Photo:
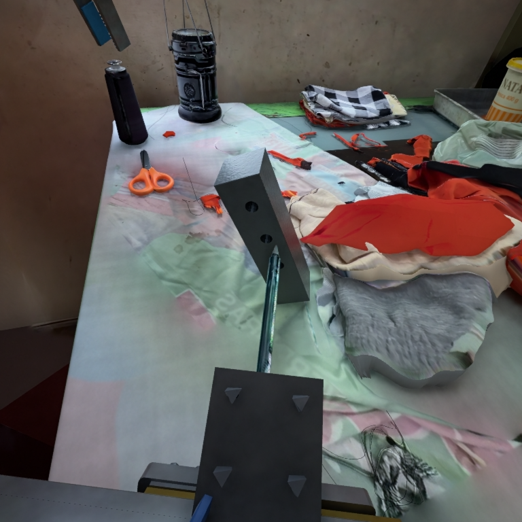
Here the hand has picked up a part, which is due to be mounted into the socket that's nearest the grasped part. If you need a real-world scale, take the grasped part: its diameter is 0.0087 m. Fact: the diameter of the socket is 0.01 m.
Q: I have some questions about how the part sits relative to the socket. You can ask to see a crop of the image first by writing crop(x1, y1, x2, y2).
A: crop(220, 200, 320, 300)
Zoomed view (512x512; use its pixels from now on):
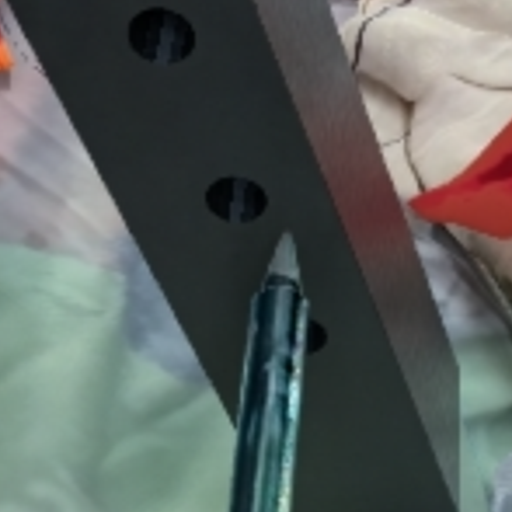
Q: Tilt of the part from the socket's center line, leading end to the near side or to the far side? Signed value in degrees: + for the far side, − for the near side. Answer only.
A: -8.0
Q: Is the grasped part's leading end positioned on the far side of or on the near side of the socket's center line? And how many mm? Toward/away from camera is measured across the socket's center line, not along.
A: Near side, 0.6 mm
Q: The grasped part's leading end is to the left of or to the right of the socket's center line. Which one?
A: Right
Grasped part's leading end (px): (288, 228)
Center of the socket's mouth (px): (236, 199)
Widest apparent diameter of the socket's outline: 62 px
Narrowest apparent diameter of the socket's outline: 46 px
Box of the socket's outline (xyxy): [205, 176, 267, 222]
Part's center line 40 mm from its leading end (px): (265, 446)
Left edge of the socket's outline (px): (205, 195)
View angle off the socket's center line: 42.7 deg
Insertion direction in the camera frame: [0.12, -0.72, 0.68]
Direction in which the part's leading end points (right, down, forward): [0.11, -0.81, 0.57]
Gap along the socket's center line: 5.6 mm
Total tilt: 8.1 deg
